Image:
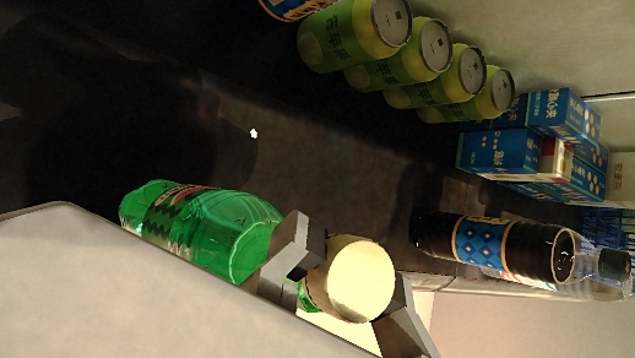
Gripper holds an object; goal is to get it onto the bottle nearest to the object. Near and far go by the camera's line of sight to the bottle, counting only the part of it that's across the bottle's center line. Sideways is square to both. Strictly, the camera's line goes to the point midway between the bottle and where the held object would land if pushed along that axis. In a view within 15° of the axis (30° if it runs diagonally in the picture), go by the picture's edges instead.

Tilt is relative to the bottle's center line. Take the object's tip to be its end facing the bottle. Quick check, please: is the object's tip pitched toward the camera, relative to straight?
No
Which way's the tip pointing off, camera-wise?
Away from the camera.
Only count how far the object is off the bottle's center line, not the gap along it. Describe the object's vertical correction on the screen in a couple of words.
Move it down
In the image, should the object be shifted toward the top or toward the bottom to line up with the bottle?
Toward the bottom
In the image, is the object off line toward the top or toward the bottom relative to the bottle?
Toward the top
